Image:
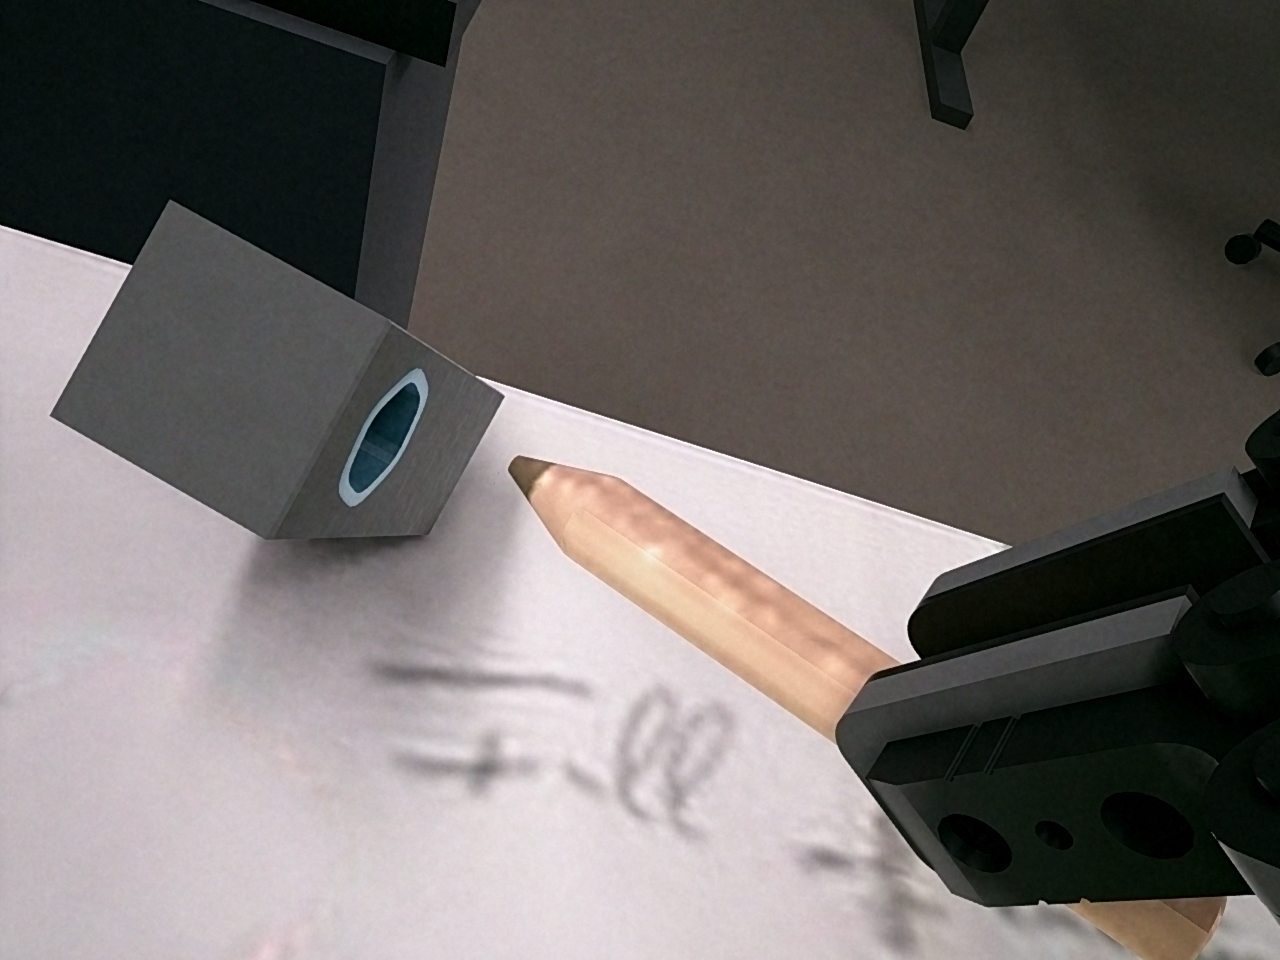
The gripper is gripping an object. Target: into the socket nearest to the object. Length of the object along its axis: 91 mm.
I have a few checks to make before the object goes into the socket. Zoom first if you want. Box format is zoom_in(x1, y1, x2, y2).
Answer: zoom_in(250, 120, 840, 710)
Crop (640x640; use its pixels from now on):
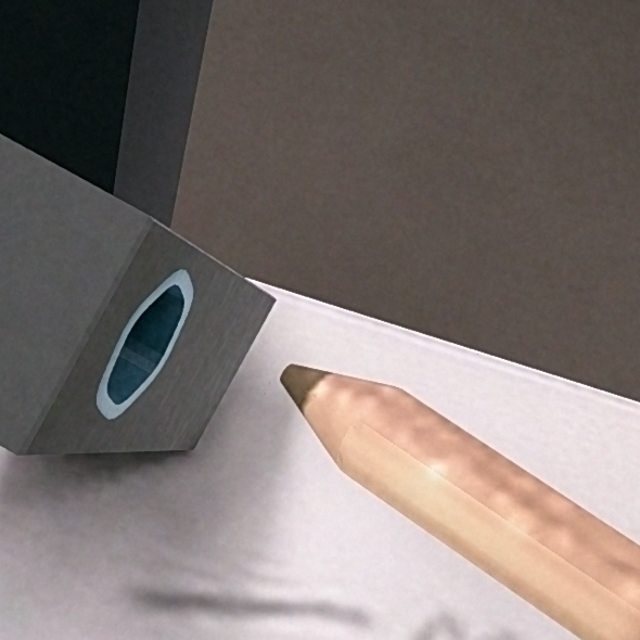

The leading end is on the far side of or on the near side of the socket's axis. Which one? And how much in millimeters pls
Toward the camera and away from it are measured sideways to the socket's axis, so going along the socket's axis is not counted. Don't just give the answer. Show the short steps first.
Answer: Leading end at (287, 373), socket at (147, 345)
Gap along the axis ≈ 19.4 mm
Pushed straight in, it lands at (145, 294)
Its miss has a component of 26.2 px to the near side
Scale that way ≈ 2.57 px/mm
Offset = 26.2 / 2.57 = 10.2 mm
Final answer: near side, 10.2 mm

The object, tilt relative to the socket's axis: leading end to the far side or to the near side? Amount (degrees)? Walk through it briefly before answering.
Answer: If it were straight, the object would be seen about 79° from end-on
It's seen about 66° from end-on
Its back end leans 79 - 66 = 13° to the near side, so its leading end points to the far side
Final answer: far side, 13°
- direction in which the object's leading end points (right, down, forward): [-0.80, -0.52, 0.30]
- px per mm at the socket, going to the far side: 2.4
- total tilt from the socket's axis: 14°
